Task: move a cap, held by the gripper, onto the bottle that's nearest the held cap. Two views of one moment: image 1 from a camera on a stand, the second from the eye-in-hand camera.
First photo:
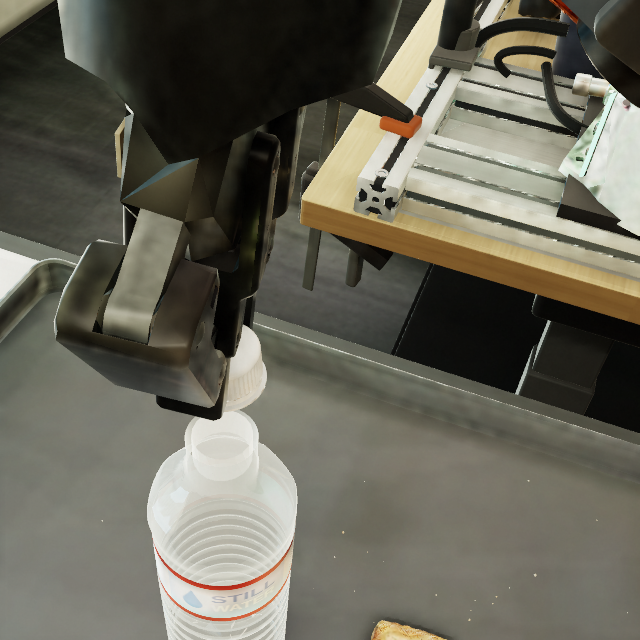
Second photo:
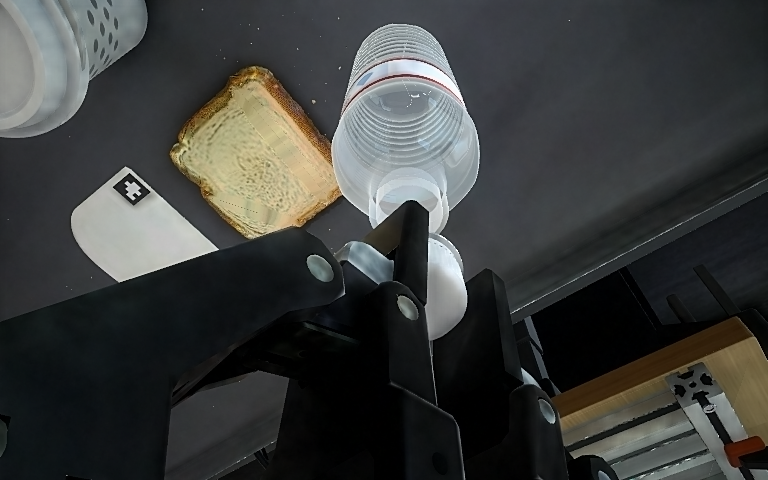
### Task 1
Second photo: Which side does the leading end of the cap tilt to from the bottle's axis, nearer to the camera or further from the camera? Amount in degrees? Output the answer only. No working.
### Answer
further, 6.1 degrees
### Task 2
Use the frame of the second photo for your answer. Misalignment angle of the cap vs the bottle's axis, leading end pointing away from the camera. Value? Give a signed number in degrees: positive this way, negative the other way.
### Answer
+6.1
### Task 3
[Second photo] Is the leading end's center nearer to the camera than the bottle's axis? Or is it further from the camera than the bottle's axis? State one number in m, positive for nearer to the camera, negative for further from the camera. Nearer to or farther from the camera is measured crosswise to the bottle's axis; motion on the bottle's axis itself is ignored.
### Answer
-0.0022
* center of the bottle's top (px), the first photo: (222, 433)
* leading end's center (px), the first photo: (226, 379)
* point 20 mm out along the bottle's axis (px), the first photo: (221, 398)
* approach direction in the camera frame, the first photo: [-0.07, 0.70, 0.71]
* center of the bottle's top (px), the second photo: (409, 215)
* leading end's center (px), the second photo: (414, 272)
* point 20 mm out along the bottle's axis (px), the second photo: (412, 249)
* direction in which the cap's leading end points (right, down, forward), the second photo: [-0.01, -0.45, 0.89]
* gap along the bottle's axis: 0.0282 m
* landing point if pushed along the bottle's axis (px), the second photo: (410, 221)
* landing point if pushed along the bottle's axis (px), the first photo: (227, 430)
